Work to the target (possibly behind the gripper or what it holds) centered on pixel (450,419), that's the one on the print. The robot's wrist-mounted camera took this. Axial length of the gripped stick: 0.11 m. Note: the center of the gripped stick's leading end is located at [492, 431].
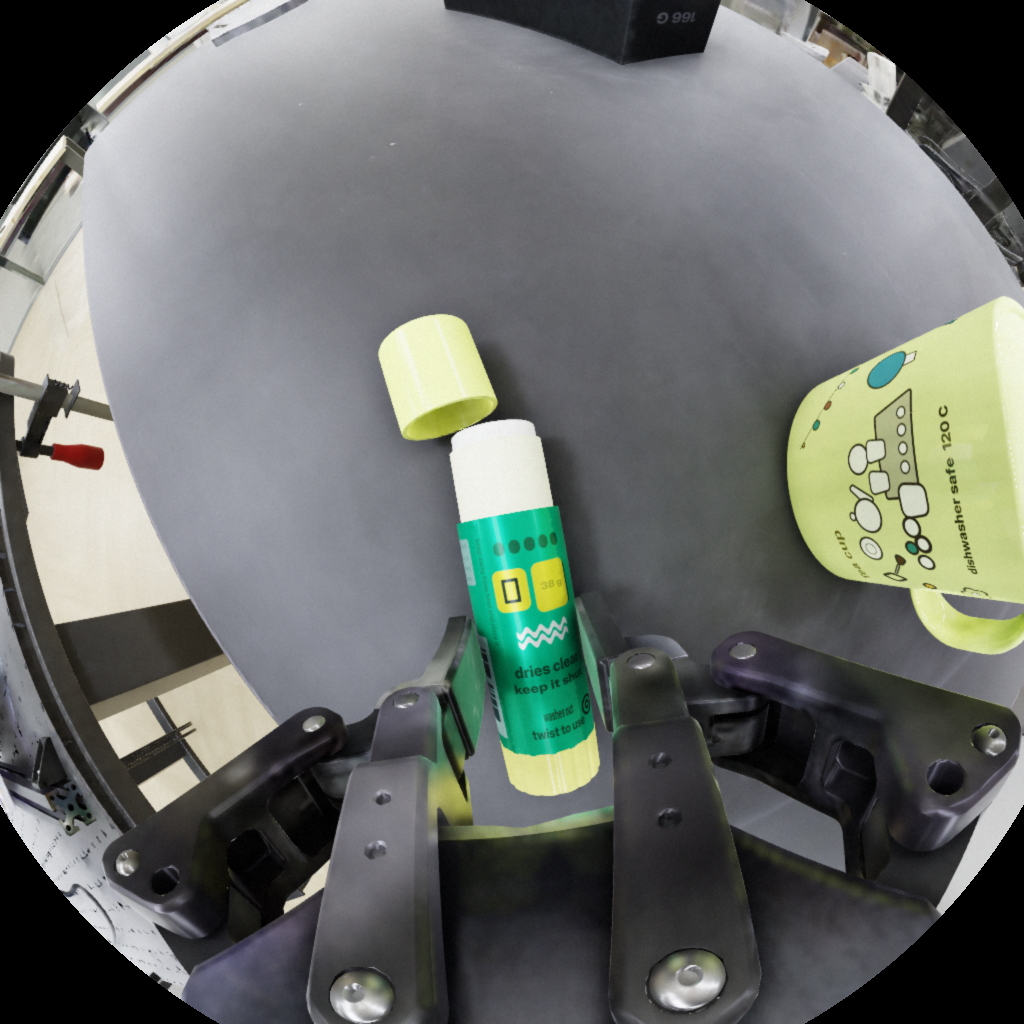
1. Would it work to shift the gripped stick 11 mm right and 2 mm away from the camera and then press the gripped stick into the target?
Not yet. That move goes the wrong way. Tilt the gripped stick's back end 10° right, pivoting on its leading end. Shift the gripped stick 11 mm left and 2 mm away from the camera. Then slide it straight in.
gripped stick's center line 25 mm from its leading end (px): [507, 515]
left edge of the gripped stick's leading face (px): [451, 439]
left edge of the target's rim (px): [408, 436]
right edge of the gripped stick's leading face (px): [533, 424]
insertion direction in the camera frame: [-0.35, -0.94, 0.04]
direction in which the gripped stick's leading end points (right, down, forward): [-0.18, -0.98, 0.04]
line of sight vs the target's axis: 73°
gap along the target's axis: 9 mm
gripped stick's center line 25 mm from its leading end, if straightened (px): [522, 511]
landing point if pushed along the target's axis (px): [482, 405]
